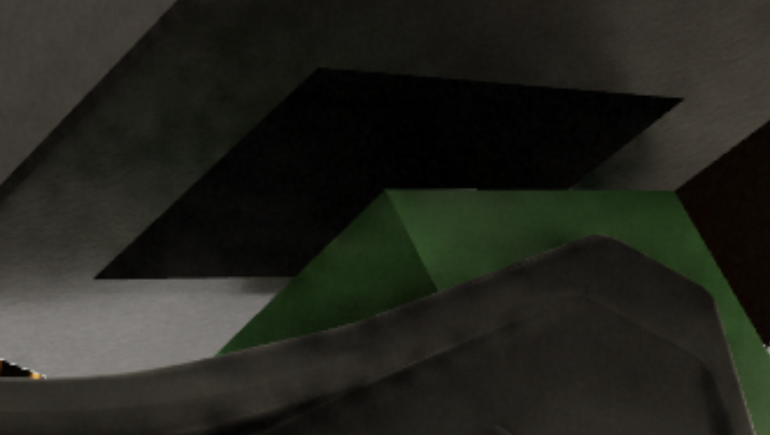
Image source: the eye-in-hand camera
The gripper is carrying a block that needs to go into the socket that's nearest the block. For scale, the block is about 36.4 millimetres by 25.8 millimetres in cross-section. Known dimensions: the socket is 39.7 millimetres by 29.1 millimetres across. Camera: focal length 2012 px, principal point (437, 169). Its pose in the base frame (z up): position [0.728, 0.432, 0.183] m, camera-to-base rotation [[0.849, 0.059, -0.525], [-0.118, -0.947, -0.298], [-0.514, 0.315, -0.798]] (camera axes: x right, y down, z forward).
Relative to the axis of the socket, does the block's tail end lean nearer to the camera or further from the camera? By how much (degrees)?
nearer, 1°

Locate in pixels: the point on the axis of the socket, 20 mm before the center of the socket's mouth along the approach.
(491, 418)

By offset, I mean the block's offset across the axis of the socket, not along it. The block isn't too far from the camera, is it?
Yes, it is.

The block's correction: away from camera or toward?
Toward the camera.

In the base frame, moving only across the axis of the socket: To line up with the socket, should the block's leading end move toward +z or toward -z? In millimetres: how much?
+z, 9.2 mm

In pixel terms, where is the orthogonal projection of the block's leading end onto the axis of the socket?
(416, 229)

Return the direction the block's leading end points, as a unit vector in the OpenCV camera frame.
[-0.43, -0.81, 0.39]

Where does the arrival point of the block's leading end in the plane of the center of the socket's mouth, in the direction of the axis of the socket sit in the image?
(425, 238)

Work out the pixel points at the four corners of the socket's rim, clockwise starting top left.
(91, 279), (317, 67), (685, 98), (459, 274)

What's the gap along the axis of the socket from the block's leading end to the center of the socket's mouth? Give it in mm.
3.9 mm

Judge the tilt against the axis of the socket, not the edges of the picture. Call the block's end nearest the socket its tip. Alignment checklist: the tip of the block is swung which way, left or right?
left

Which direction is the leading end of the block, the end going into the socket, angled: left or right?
left

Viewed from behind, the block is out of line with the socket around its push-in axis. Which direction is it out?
Clockwise

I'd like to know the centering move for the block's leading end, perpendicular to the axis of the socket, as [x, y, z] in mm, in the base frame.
[4.3, 8.1, 9.2]

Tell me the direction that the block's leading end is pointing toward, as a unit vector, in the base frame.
[-0.62, 0.70, -0.35]

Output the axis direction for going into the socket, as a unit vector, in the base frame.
[-0.55, 0.74, -0.39]

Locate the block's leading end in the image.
(442, 279)

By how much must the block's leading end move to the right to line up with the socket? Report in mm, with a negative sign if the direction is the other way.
-0.4

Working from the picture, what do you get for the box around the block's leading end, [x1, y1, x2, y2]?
[191, 189, 673, 376]

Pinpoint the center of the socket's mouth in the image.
(398, 186)

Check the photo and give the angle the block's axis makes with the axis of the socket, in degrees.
5°
